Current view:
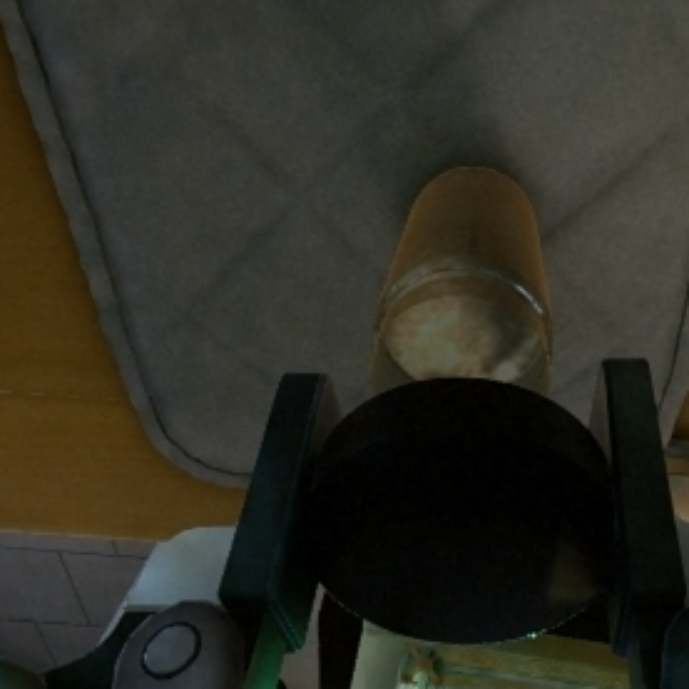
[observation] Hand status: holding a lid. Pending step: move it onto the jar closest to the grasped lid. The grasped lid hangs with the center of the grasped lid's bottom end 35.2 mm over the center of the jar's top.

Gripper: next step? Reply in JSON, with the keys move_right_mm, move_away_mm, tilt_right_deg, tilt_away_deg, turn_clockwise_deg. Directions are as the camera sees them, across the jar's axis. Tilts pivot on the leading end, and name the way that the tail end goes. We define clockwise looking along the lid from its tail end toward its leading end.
{"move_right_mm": -2.2, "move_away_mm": 2.3, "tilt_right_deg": -1, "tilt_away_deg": -3, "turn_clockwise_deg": 0}
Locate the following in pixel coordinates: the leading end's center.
(463, 494)
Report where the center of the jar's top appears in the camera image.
(460, 378)
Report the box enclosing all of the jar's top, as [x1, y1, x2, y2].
[370, 296, 550, 448]
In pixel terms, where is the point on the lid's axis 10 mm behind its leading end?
(460, 549)
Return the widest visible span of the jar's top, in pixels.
181 px
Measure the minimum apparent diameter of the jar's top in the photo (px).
152 px
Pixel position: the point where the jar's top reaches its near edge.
(467, 295)
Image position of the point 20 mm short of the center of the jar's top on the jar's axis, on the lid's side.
(453, 441)
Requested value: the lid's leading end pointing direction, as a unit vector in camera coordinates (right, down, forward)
[0.02, -0.56, 0.83]
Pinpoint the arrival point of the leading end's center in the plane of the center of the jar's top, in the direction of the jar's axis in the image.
(472, 369)
